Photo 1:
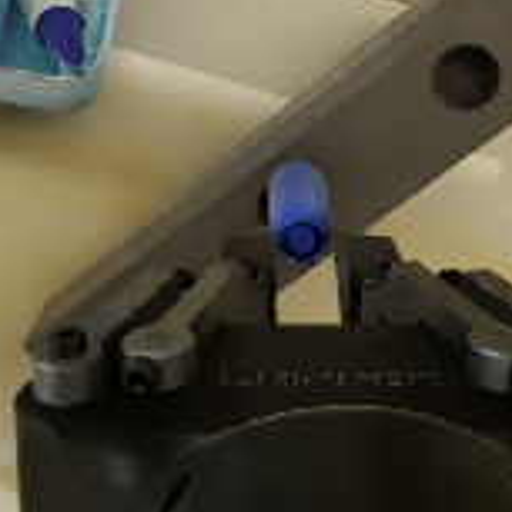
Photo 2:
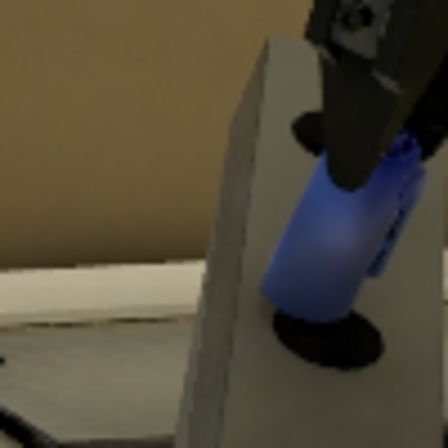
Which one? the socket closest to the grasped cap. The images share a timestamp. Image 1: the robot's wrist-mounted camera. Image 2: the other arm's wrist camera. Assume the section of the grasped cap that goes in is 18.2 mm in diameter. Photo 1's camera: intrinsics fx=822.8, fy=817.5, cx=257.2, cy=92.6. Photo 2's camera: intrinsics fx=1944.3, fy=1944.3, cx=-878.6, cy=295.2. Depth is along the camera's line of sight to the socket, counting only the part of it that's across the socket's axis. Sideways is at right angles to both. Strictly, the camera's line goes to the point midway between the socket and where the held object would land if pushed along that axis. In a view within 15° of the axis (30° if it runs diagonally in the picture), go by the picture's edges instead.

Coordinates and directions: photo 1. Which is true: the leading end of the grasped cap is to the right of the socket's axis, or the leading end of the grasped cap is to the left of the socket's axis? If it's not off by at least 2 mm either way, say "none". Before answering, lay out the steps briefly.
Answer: Leading end at x=297, y=186, socket at x=289, y=209
Gap along the axis ≈ 2.5 mm
Pushed straight in, it lands at x=296, y=183
Its miss has a component of 8.6 px to the right
Scale that way ≈ 3.02 px/mm
Offset = 8.6 / 3.02 = 2.8 mm
Final answer: right

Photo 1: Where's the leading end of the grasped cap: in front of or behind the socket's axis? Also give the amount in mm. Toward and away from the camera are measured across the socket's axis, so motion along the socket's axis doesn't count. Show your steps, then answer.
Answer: Photo 1: leading end at x=297, y=186, socket at x=289, y=209
Photo 2: leading end at x=304, y=295, socket at x=327, y=333
Let g be the gap along the axis, d the offset away from photo 1's camera, and s the offset to the right in photo 1
s ≈ 2.8 mm
In photo 1 it looks -7.5 mm out along the axis: 0.38 g + 0.92 d - 0.01 s = -7.5
In photo 2 it looks 5.9 mm out along the axis: 0.78 g - 0.26 d + 0.58 s = 5.9
Solving: g = 2.4 mm, d = -9.1 mm
Final answer: 9.1 mm in front

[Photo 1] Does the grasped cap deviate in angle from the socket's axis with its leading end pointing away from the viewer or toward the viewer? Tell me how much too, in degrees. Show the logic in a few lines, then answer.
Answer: Leading end at x=297, y=186
30 mm back along its center line: x=300, y=222
If it were straight, that would be at x=298, y=222
The difference has a component of 0.7 px toward the viewer
At about 3.16 px/mm, that's 0.7 / 3.16 = 0.2 mm
Its rear end leans asin(0.2 / 30) = 0° that way
Final answer: 0°

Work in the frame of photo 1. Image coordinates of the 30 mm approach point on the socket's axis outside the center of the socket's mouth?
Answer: x=289, y=247

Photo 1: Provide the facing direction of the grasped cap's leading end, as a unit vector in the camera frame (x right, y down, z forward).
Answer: [0.01, -0.24, 0.97]

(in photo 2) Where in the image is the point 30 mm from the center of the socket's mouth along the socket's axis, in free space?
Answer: x=380, y=230

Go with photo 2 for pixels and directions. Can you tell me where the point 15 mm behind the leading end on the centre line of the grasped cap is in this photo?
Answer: x=330, y=244

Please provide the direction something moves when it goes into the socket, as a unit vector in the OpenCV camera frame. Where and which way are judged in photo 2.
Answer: [0.06, 0.72, 0.69]

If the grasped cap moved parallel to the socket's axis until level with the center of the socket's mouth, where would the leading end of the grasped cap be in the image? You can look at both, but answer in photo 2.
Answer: x=300, y=303

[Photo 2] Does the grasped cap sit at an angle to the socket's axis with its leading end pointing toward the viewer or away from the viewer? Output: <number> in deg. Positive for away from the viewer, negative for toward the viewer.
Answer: -1

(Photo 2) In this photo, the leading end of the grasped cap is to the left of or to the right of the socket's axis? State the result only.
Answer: left
